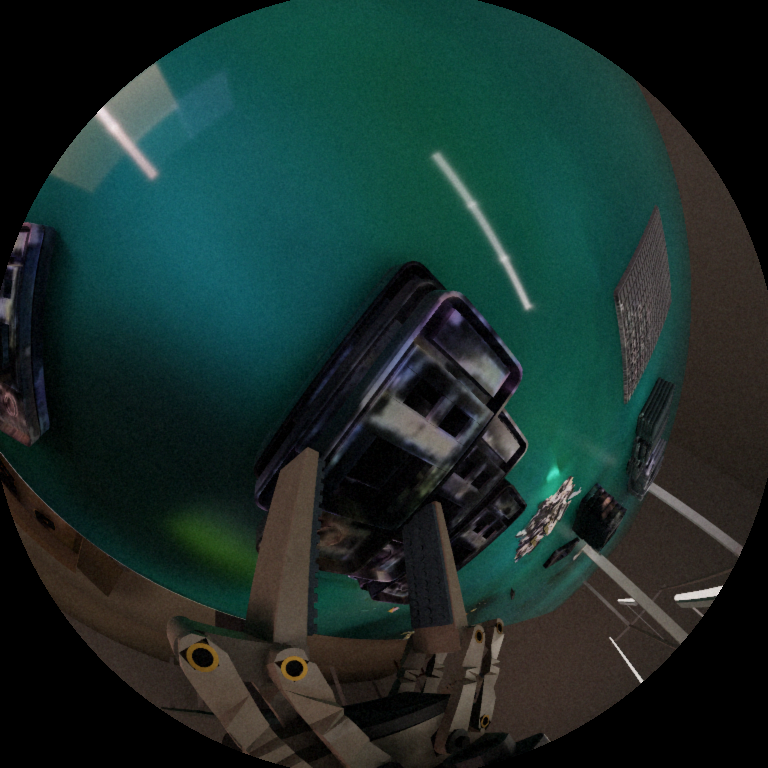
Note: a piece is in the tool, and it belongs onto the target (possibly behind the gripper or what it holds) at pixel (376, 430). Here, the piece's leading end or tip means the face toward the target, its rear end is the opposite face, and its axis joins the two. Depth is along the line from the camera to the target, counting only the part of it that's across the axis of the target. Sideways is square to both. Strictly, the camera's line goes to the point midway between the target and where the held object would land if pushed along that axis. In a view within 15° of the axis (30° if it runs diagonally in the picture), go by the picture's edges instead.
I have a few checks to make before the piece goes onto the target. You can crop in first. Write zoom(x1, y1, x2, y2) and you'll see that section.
zoom(160, 210, 570, 620)
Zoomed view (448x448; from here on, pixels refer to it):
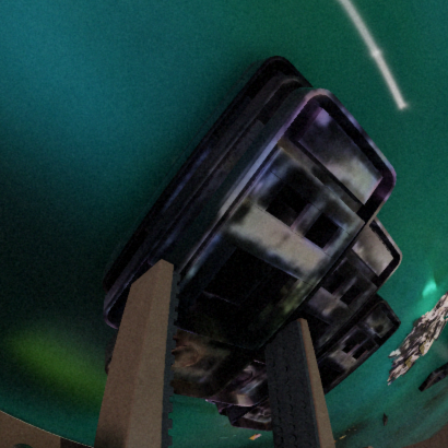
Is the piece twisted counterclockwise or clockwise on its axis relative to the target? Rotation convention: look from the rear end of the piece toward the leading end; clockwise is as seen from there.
Counterclockwise
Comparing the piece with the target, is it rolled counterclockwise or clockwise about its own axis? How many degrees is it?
2° counterclockwise
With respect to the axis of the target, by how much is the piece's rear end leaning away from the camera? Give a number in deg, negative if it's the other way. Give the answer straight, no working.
0
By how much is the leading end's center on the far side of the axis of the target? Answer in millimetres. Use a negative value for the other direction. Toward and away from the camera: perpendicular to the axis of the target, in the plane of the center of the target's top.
3.4
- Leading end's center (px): (242,268)
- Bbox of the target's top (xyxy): [96, 65, 368, 358]
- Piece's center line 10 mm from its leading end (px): (251,284)
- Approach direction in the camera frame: [-0.34, -0.33, 0.88]
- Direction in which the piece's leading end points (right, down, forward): [-0.34, -0.33, 0.88]
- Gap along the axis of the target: 12.3 mm
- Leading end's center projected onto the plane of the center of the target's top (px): (232,252)
